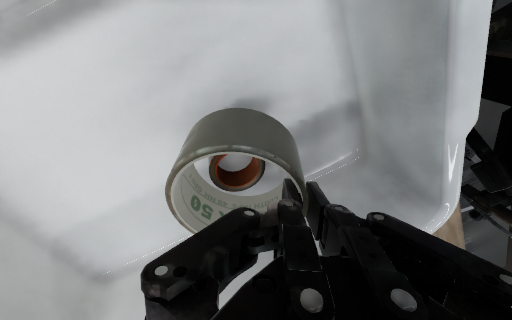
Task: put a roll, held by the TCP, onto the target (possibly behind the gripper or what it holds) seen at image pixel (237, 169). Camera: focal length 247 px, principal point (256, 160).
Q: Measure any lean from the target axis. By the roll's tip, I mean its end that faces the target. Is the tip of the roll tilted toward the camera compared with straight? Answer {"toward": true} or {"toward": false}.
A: {"toward": true}
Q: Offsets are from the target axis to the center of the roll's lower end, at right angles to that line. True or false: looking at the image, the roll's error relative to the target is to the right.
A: True
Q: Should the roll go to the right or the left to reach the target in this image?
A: The left
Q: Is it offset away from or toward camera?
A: Toward
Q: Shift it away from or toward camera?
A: Away
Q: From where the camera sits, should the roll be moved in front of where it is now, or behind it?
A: behind
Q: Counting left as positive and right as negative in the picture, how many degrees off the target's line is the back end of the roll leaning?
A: 13°
